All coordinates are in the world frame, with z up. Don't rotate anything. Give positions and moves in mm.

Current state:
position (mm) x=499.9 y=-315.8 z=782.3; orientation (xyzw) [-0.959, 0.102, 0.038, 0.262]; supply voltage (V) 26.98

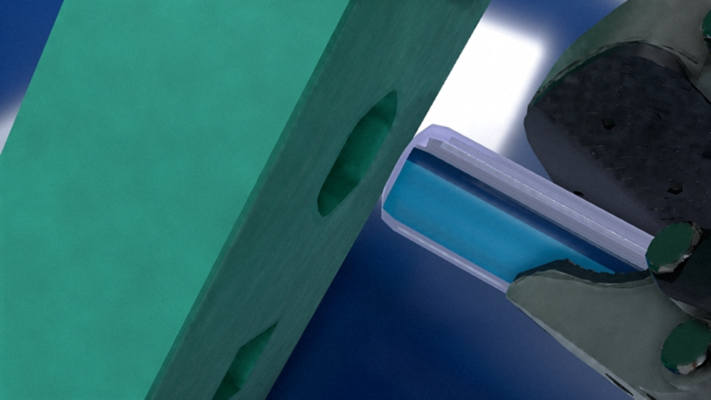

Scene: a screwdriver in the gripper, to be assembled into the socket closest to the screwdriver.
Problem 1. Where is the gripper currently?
x=499.9 y=-315.8 z=782.3
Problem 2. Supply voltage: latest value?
26.98 V
